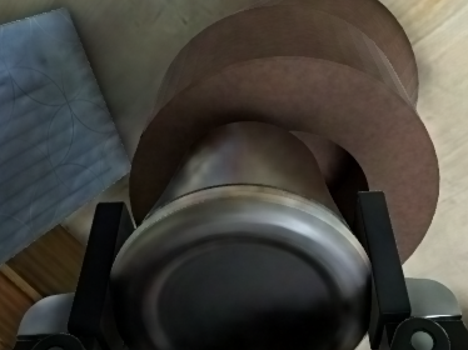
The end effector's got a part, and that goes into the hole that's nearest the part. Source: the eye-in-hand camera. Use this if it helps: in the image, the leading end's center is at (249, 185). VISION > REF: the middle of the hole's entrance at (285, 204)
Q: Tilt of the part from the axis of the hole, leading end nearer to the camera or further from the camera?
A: further
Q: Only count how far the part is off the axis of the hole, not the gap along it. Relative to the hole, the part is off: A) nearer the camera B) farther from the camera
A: A
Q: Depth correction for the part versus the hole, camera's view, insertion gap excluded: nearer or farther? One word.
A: farther
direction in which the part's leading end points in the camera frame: [-0.03, -0.50, 0.87]
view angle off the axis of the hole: 36 degrees
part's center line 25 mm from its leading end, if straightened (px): (248, 232)
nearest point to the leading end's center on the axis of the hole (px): (287, 224)
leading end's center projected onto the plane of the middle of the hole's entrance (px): (249, 166)
